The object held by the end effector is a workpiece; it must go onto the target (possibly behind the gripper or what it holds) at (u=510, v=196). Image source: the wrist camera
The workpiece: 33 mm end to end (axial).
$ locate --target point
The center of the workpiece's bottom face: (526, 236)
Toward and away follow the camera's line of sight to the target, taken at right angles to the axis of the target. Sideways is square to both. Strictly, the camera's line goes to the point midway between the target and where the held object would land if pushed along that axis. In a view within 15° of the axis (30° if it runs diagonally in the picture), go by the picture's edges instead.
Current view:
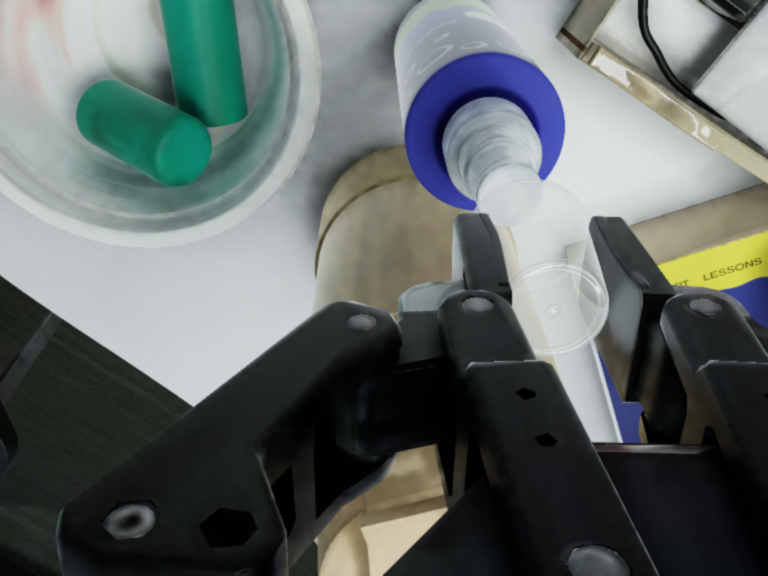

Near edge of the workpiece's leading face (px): (505, 183)
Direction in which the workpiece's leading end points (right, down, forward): [0.00, -0.48, 0.88]
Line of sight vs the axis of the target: 23°
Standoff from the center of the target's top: 30.4 mm
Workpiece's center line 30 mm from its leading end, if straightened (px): (552, 300)
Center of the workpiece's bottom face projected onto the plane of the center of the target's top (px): (506, 188)
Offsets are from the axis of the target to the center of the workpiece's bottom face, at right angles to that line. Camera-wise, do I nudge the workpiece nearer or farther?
farther
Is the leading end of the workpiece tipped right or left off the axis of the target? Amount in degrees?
Right, 1°
